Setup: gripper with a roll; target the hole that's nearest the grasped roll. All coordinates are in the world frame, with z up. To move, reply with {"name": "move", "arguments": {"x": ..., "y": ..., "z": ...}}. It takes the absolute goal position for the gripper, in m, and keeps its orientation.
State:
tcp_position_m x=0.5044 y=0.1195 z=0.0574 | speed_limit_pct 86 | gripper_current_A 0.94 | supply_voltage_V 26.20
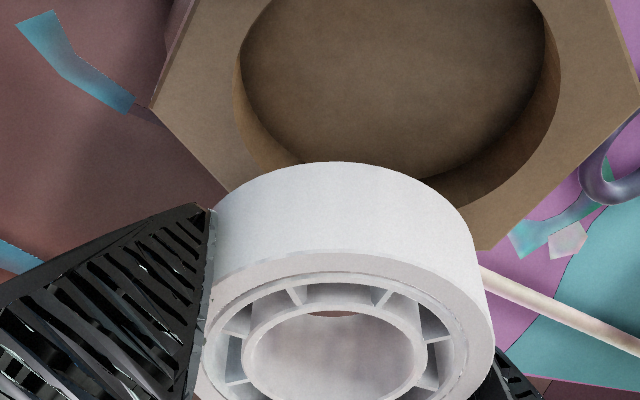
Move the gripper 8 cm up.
{"name": "move", "arguments": {"x": 0.5044, "y": 0.1195, "z": 0.1374}}
